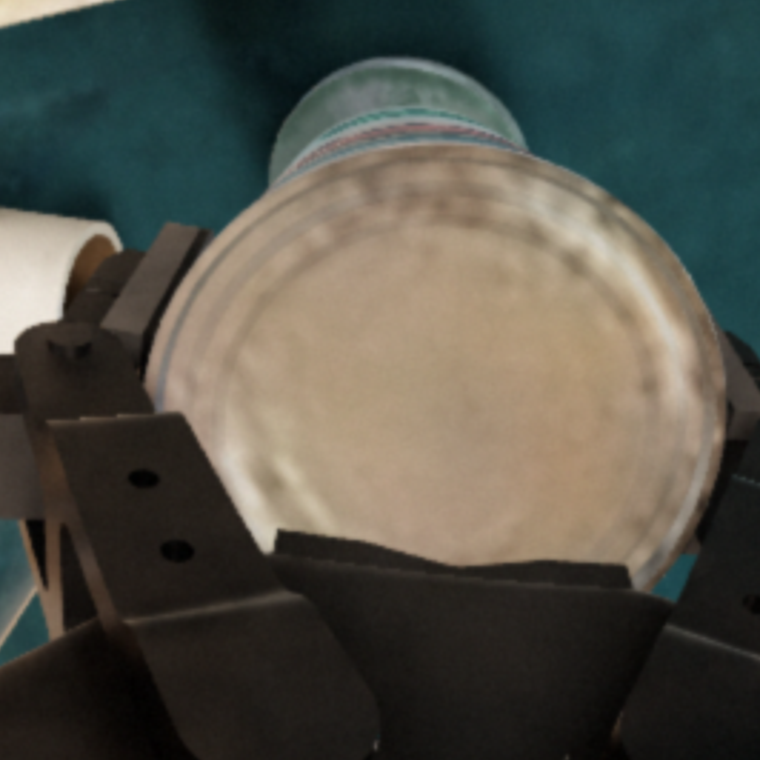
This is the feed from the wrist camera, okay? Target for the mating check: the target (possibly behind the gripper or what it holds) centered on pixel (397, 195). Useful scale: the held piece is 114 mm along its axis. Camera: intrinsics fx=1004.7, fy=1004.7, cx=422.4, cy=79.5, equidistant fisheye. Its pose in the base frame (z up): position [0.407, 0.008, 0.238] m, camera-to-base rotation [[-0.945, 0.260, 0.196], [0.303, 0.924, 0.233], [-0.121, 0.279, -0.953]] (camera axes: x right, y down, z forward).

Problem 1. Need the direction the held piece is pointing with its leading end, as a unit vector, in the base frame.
[0.24, 0.21, -0.95]

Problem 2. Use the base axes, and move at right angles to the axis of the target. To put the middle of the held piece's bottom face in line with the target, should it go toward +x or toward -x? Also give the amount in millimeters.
6.4 mm +x

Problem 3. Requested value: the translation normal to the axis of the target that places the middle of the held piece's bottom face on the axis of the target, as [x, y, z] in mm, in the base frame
[6.4, -3.0, 0.0]

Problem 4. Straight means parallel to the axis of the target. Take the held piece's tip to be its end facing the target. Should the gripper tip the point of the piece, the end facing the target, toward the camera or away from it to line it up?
Toward the camera

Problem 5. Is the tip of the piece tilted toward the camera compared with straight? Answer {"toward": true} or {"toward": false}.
{"toward": false}

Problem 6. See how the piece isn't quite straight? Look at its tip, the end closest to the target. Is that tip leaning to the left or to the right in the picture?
Left

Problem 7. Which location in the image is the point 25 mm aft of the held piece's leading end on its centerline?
(414, 274)

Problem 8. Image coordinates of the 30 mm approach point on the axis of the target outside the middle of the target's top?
(378, 247)

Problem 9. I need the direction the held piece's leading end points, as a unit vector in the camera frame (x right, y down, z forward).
[-0.05, -0.01, 1.00]

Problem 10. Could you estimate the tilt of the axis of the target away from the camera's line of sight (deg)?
24

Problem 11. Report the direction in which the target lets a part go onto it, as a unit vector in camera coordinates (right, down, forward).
[0.12, -0.28, 0.95]

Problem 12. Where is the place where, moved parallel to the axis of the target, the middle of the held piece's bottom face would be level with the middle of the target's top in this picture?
(425, 199)

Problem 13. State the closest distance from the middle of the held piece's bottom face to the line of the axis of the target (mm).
7.1
